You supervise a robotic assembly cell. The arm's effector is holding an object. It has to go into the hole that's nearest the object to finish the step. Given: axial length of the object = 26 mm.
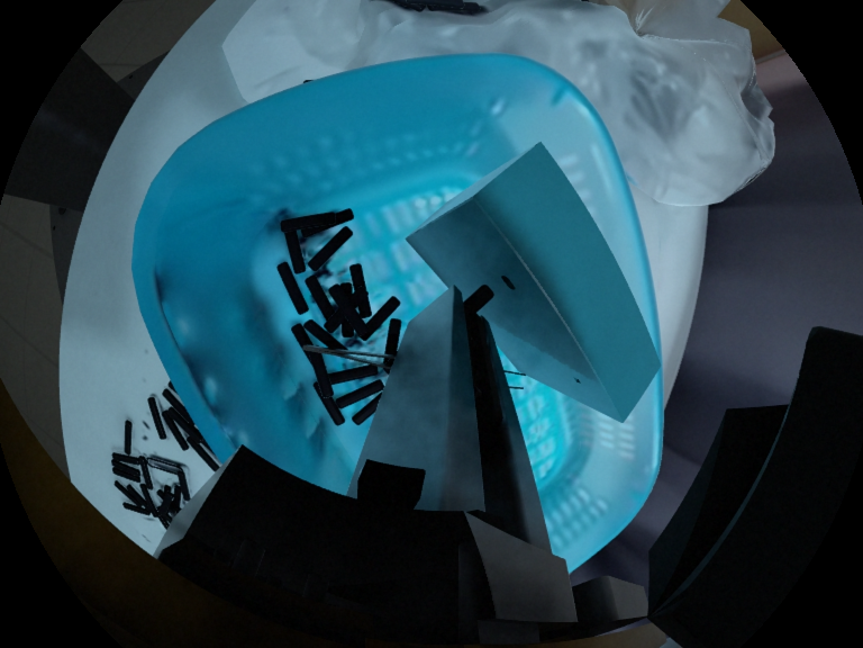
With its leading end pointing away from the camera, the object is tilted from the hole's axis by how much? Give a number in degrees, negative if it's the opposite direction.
-15
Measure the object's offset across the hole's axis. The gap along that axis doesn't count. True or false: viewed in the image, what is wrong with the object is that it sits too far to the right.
False
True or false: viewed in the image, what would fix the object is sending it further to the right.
True
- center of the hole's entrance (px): [508, 282]
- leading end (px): [490, 288]
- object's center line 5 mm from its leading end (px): [478, 299]
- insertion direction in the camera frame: [0.70, -0.70, 0.11]
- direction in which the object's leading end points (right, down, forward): [0.73, -0.67, -0.15]
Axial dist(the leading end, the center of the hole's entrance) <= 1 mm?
no
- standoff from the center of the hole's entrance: 5.6 mm
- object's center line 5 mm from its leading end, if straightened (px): [479, 299]
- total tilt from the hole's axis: 15°
